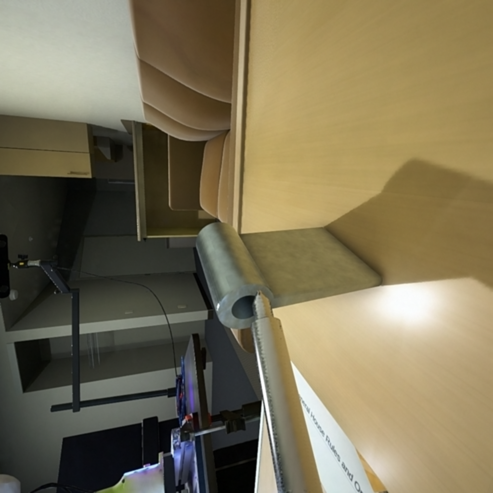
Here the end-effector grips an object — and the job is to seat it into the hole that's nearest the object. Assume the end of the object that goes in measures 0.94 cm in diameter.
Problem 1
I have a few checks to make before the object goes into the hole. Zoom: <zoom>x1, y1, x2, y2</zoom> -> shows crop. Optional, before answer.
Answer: <zoom>160, 210, 340, 390</zoom>
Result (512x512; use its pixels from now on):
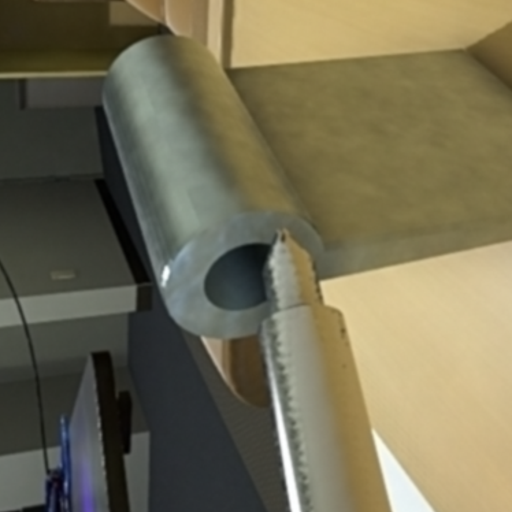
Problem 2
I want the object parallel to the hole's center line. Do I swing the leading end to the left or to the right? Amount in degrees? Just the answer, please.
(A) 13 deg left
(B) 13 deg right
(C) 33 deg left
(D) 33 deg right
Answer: A
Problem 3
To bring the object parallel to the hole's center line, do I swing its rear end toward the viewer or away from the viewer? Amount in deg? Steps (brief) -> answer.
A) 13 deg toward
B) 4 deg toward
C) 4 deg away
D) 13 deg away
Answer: If it were straight, the object would be seen about 45° from end-on
It's seen about 58° from end-on
Its rear end leans 58 - 45 = 13° away from the viewer, so its leading end points toward the viewer
=> A
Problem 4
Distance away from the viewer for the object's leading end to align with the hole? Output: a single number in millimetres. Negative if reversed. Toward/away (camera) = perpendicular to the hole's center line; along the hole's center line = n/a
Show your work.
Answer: Leading end at (281, 231), hole at (246, 277)
Gap along the axis ≈ 2.9 mm
Pushed straight in, it lands at (273, 215)
Its miss has a component of 43.5 px toward the viewer
Scale that way ≈ 5.93 px/mm
Offset = 43.5 / 5.93 = 7.3 mm
=> 7.3
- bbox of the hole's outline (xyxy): [203, 243, 288, 310]
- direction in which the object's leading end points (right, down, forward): [-0.14, -0.74, 0.66]
